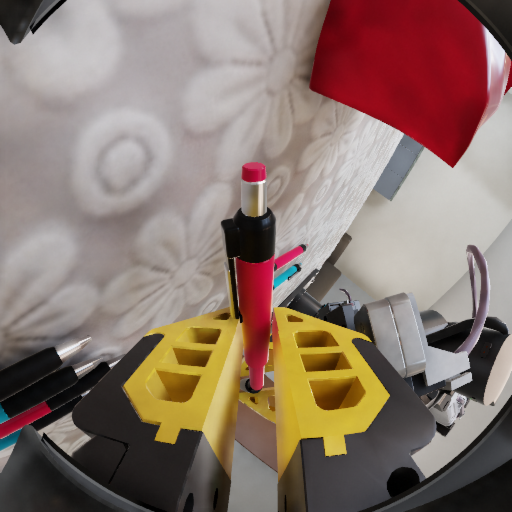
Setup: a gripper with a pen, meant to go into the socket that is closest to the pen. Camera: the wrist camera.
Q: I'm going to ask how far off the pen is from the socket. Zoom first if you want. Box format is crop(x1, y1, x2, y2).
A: crop(210, 340, 310, 440)
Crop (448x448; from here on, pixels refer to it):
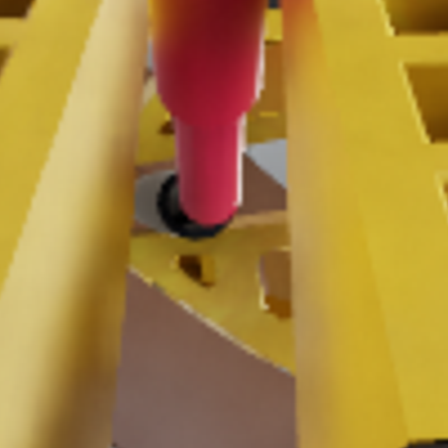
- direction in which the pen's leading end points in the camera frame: [0.01, 0.75, 0.66]
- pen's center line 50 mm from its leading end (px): (206, 10)
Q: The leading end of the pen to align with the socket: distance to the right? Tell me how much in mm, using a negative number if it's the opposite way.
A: 0
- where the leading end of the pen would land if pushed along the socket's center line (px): (199, 197)
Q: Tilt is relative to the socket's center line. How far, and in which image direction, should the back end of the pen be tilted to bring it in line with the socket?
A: 11° to the right
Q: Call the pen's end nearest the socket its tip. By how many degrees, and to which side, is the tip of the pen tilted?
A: 11° to the right
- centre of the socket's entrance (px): (197, 202)
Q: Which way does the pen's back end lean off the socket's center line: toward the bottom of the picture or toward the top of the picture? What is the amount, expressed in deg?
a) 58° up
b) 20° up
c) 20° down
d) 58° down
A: b
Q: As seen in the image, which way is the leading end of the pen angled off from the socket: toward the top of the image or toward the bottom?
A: bottom
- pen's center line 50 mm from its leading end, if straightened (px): (323, 198)
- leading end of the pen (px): (209, 197)
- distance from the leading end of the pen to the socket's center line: 1 mm
